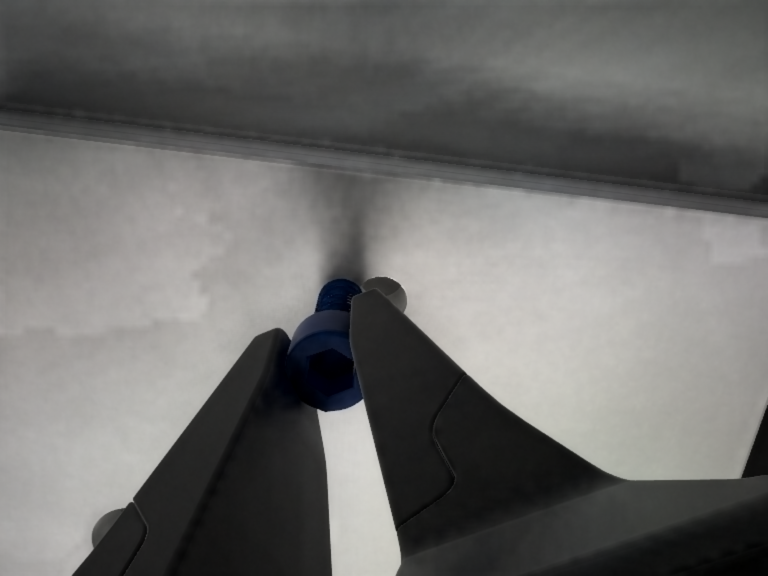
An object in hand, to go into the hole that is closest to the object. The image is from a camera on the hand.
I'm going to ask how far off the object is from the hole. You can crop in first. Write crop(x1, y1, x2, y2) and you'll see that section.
crop(210, 210, 450, 450)
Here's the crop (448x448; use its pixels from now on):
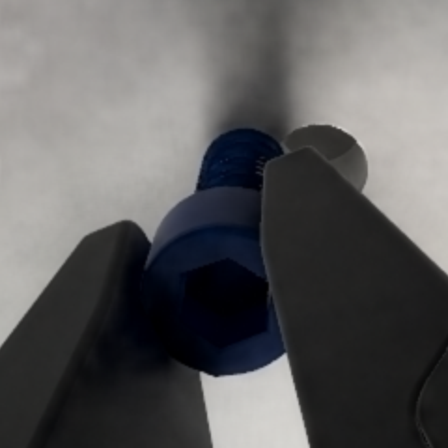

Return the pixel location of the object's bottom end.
(245, 166)

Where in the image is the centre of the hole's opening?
(319, 170)

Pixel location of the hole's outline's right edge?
(366, 173)

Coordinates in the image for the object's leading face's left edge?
(202, 163)

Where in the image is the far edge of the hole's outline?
(315, 213)

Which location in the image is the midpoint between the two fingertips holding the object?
(217, 245)

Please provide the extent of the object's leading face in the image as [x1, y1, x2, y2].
[202, 126, 287, 205]

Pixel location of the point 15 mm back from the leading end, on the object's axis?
(235, 230)

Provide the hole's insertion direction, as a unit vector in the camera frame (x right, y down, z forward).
[0.00, -0.35, 0.94]

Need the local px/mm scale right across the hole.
10.5

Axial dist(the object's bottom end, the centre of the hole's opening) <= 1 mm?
Yes

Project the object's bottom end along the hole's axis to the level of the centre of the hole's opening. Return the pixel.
(245, 164)

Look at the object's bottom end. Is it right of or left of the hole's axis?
Left

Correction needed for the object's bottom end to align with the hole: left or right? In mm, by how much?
7.0 mm right
